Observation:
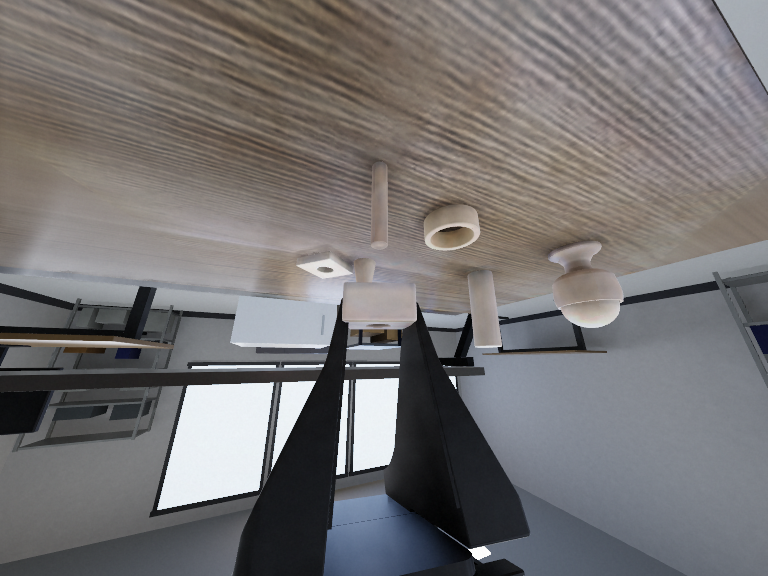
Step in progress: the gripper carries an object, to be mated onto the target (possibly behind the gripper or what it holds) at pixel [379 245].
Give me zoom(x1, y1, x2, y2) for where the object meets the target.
zoom(310, 180, 460, 330)
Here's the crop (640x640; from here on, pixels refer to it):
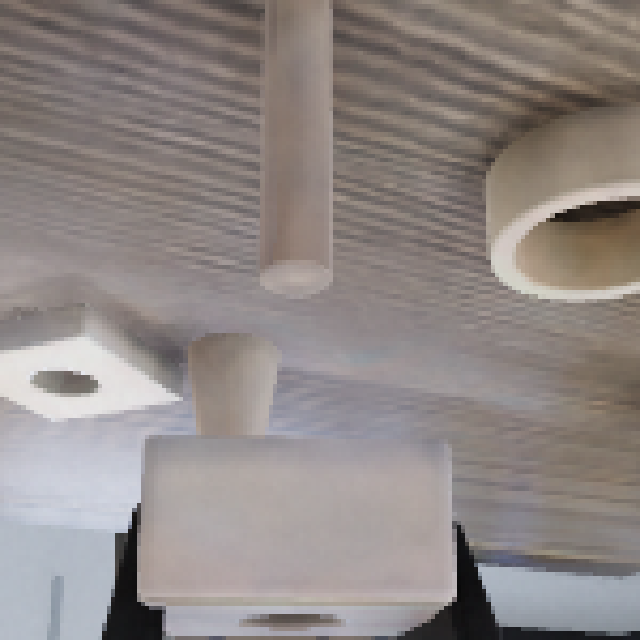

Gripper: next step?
It's lined up and straight, so push it straight on.

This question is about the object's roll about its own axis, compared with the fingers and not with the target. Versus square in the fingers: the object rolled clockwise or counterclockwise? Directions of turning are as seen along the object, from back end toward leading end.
counterclockwise

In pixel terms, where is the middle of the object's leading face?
[293, 477]

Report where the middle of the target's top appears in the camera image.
[295, 281]

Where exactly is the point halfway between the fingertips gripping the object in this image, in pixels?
[302, 538]

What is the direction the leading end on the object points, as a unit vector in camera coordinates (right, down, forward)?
[-0.01, -0.96, 0.29]

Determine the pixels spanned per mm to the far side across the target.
4.1

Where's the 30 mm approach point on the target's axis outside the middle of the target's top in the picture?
[294, 529]

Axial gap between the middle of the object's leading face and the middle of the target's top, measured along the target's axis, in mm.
24.3 mm

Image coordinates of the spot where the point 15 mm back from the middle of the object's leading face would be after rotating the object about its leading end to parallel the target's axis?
[292, 614]

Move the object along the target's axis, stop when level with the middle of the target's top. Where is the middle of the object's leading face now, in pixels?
[294, 279]
